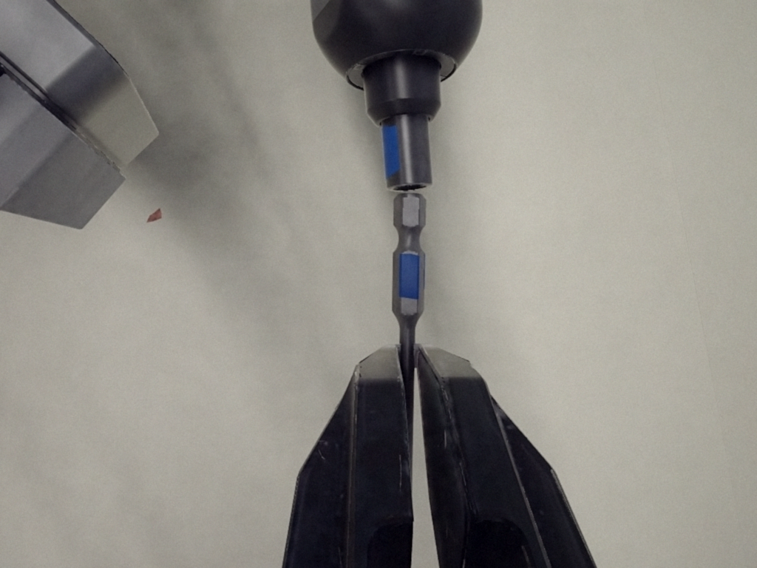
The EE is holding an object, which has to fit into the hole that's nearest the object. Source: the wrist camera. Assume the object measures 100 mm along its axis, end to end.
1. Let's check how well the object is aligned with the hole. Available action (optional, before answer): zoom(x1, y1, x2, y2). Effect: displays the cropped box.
zoom(310, 180, 480, 350)
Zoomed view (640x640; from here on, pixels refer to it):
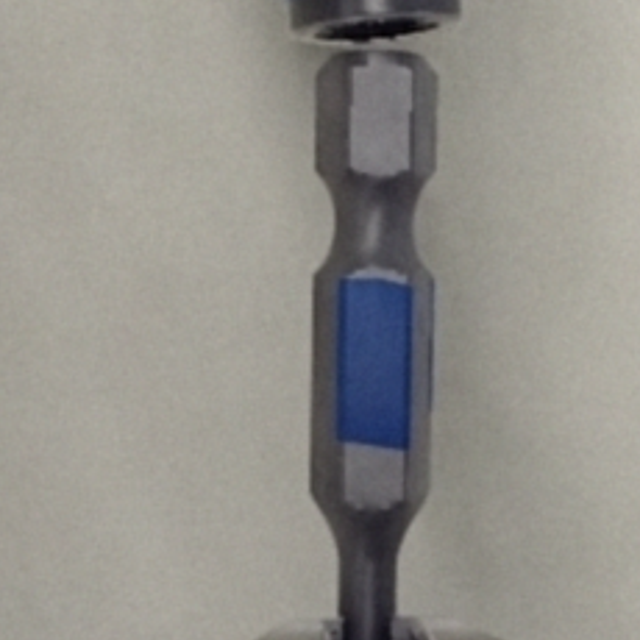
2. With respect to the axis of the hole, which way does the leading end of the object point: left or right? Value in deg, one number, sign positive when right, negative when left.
5
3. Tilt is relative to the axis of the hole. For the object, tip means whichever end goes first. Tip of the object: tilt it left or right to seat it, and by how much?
Left by 5°
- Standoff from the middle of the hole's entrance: 1.5 mm
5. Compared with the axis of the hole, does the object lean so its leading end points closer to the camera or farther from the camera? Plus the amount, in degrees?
0°
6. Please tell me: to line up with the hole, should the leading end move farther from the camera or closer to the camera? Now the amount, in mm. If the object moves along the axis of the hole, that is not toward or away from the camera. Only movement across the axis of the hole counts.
1.8 mm farther
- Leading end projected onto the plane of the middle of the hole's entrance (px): (375,27)
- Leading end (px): (377,54)
